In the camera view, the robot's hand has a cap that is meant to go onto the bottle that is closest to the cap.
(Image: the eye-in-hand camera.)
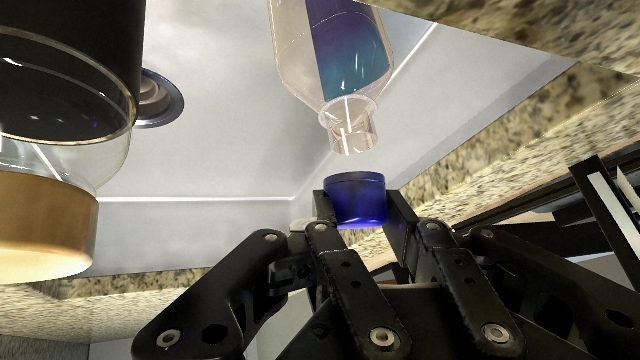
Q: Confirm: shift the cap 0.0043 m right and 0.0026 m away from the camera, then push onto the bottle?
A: No. Tilt the cap's back end 8° right and 8° towards the camera, pivoting on its leading end. Then make that move, and slide it straight on.

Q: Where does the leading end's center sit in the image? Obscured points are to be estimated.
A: [353, 179]

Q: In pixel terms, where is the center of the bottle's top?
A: [354, 144]

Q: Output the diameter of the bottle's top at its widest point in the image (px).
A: 48

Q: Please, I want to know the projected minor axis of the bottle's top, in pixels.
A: 23

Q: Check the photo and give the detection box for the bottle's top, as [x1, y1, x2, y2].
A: [330, 130, 377, 155]

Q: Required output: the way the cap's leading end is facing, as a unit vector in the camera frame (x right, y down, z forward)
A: [-0.04, -0.97, 0.24]

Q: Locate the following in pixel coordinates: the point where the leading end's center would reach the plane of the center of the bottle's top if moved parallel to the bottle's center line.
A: [345, 143]
